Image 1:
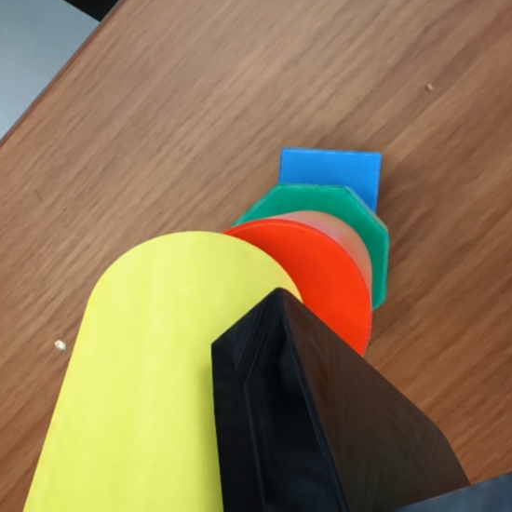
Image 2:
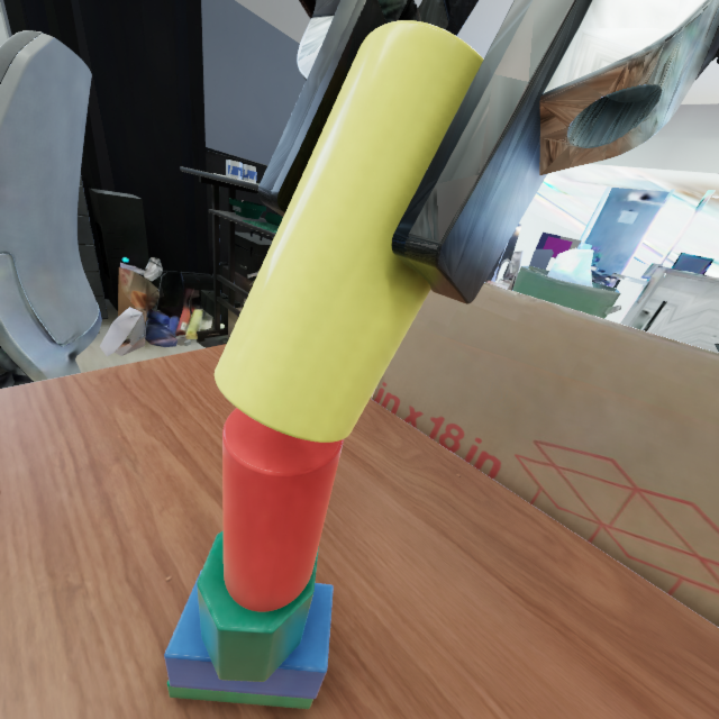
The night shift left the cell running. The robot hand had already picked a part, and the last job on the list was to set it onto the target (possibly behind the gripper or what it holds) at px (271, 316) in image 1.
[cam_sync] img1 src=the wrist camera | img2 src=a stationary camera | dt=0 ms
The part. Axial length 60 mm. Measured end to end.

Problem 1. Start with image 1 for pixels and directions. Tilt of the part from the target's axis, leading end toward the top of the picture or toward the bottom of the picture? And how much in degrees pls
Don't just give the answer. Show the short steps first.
Leading end at x=195, y=332
30 mm back along its center line: x=198, y=488
If it were straight, that would be at x=117, y=393
The difference has a component of 98.7 px toward the bottom of the picture
At about 10.42 px/mm, that's 98.7 / 10.42 = 9.5 mm
Its rear end leans asin(9.5 / 30) = 18° that way, so its leading end points toward the top of the picture
So: Up, 18 degrees

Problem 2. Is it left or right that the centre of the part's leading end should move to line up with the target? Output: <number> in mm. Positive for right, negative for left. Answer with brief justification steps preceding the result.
Leading end at x=195, y=332, target at x=271, y=316
Gap along the axis ≈ 14.4 mm
Pushed straight on, it lands at x=218, y=314
Its miss has a component of 52.9 px left
Scale that way ≈ 6.4 px/mm
Offset = 52.9 / 6.4 = 8.3 mm
So: 8.3

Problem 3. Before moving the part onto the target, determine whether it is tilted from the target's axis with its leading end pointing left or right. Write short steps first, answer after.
Leading end at x=195, y=332
30 mm back along its center line: x=198, y=488
If it were straight, that would be at x=117, y=393
The difference has a component of 73.6 px right
At about 10.24 px/mm, that's 73.6 / 10.24 = 7.2 mm
Its rear end leans asin(7.2 / 30) = 14° that way, so its leading end points left
So: Left
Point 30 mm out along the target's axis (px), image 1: x=233, y=361
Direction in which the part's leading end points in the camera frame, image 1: [-0.04, -0.38, 0.93]
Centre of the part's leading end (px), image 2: x=287, y=399
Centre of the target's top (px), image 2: x=286, y=425
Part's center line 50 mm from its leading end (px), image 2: x=407, y=167
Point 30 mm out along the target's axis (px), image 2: x=299, y=315
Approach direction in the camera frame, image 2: [-0.20, 0.87, 0.45]
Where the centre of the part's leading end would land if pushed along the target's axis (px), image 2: x=281, y=449

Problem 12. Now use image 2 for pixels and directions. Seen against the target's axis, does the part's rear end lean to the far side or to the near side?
Far side

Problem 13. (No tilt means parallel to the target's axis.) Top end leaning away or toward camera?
away

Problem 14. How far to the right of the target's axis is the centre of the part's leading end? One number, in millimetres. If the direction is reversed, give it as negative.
-0.6

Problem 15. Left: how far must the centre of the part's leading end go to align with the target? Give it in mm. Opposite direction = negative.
-0.6
